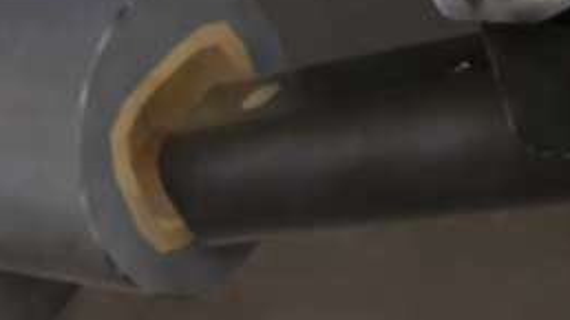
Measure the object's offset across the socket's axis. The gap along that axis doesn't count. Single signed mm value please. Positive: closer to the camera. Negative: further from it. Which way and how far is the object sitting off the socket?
-1.6
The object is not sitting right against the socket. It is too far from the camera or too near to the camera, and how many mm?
Too far from the camera, by 1.6 mm.
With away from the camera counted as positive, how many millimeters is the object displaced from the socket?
1.6 mm
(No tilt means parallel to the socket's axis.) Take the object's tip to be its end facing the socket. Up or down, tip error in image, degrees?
Down 11°
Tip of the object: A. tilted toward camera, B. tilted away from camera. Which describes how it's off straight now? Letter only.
B
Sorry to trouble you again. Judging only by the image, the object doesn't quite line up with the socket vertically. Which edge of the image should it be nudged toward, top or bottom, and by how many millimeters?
Top, 3.9 mm
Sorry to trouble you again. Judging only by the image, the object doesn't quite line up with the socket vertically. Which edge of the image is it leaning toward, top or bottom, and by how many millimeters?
Bottom, 3.9 mm
